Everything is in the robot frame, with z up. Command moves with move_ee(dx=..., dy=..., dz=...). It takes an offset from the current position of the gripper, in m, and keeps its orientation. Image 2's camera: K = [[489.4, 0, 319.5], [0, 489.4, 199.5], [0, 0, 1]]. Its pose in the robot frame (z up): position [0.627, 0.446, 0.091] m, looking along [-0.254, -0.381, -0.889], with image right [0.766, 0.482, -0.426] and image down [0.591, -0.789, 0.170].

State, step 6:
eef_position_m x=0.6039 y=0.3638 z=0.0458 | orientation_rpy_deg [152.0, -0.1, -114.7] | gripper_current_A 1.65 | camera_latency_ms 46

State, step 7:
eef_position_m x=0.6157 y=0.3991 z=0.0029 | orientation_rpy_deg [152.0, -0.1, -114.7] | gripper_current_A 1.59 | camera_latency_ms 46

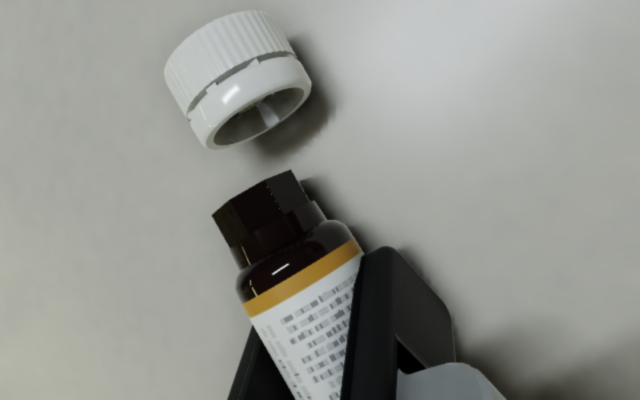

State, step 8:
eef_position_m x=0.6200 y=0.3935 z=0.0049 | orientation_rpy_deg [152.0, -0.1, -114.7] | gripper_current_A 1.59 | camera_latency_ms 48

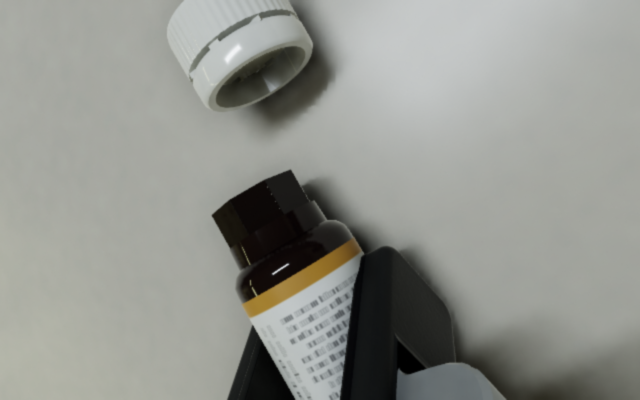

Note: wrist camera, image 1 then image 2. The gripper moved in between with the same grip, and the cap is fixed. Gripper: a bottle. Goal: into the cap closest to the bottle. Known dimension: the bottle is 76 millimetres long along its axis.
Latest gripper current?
1.59 A

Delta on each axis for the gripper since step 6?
x=0.0161 y=0.0297 z=-0.0409

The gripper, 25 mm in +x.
move_ee(dx=0.0250, dy=0.0000, dz=0.0000)
